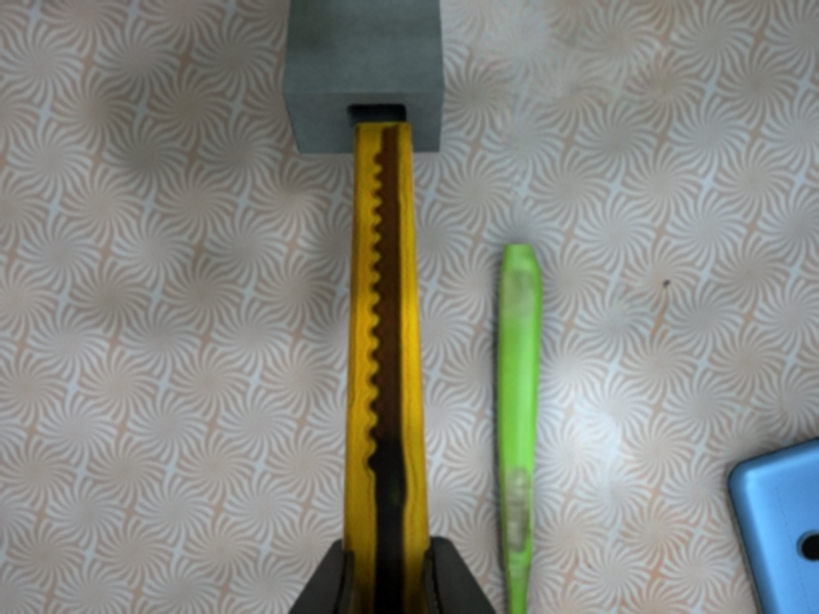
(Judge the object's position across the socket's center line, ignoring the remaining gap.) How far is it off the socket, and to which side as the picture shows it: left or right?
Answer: 1.6 mm to the right
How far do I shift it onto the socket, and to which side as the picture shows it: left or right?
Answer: 1.6 mm to the left
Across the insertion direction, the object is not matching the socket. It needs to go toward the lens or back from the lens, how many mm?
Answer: Toward the lens, 2.0 mm.
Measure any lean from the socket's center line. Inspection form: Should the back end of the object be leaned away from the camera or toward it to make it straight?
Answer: The back end should be leaned 7.2° away from the camera.
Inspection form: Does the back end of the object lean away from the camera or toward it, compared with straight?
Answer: The back end leans 7.2° toward the camera.
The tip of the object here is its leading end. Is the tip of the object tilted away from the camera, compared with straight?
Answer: Yes
